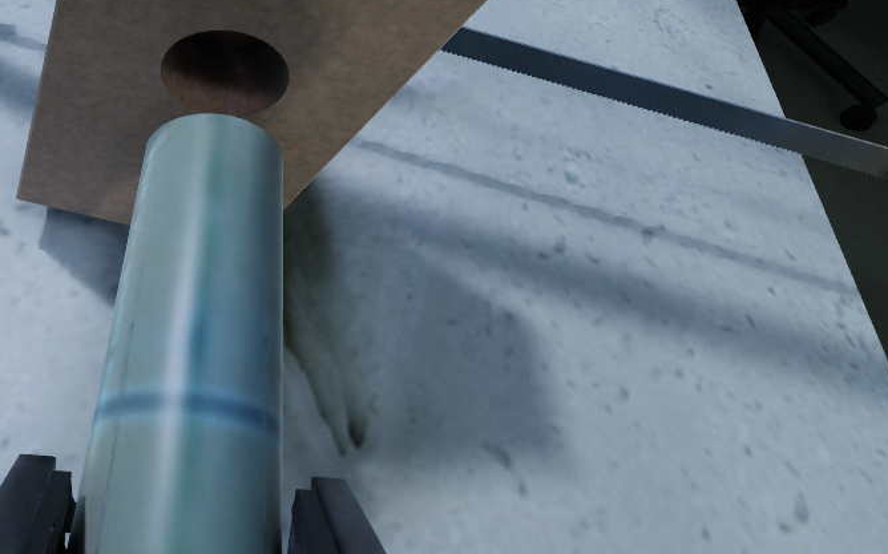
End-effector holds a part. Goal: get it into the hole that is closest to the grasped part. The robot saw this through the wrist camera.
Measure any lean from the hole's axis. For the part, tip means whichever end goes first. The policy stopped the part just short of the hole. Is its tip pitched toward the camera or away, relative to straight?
Its tip is pitched away from the camera.
